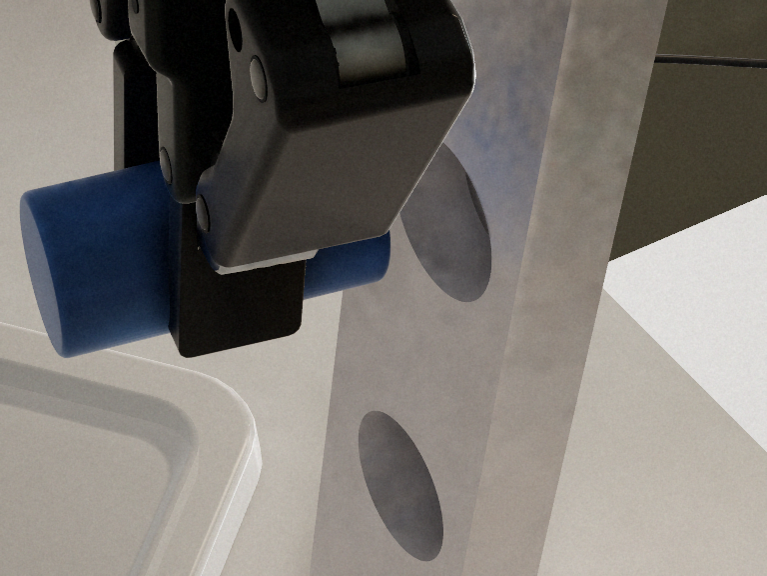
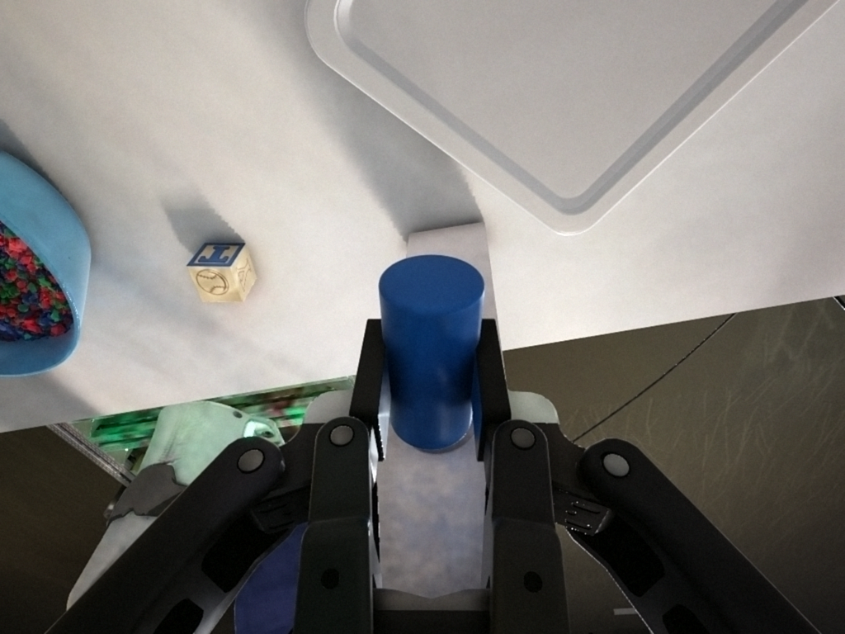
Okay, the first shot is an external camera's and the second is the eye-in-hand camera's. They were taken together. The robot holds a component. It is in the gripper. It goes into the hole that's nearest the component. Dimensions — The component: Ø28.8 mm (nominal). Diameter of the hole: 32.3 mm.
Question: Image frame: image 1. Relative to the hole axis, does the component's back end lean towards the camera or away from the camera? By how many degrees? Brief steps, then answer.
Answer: If it were straight, the component would be seen about 65° from end-on
It's seen about 75° from end-on
Its back end leans 75 - 65 = 10° away from the camera, so its leading end points towards the camera
Final answer: 10° away
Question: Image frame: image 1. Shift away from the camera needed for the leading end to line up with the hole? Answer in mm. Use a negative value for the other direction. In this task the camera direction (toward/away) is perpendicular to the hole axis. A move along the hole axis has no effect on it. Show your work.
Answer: Image 1: leading end at (364, 199), hole at (441, 216)
Image 2: leading end at (430, 416), hole at (439, 417)
Let g be the gap along the axis, d the offset away from image 1's camera, and s the offset downward in image 1
s ≈ -7.5 mm
In image 1 it looks 11.6 mm out along the axis: 0.9 g + 0.45 d = 11.6
In image 2 it looks -2.9 mm across the axis (right is positive): 0.81 d - 0.58 s = -2.9
Solving: g = 17.4 mm, d = -9.0 mm
Final answer: 9.0
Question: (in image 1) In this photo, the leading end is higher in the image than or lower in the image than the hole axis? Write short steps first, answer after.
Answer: Leading end at (364, 199), hole at (441, 216)
Gap along the axis ≈ 17.4 mm
Pushed straight in, it lands at (448, 169)
Its miss has a component of 42.5 px up in the image
Scale that way ≈ 5.64 px/mm
Offset = 42.5 / 5.64 = 7.5 mm
Final answer: Higher
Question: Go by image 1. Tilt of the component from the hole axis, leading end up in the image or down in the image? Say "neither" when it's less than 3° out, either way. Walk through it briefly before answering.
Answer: Leading end at (364, 199)
50 mm back along its center line: (84, 265)
If it were straight, that would be at (104, 292)
The difference has a component of 32.7 px up in the image
At about 6.03 px/mm, that's 32.7 / 6.03 = 5.4 mm
Its back end leans asin(5.4 / 50) = 6° that way, so its leading end points down in the image
Final answer: Down
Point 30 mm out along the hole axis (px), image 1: (296, 269)
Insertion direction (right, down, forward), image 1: [0.85, -0.32, 0.42]
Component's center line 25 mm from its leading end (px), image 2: (430, 365)
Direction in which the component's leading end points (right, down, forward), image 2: [0.01, 0.79, 0.61]
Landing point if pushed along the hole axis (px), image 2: (439, 443)
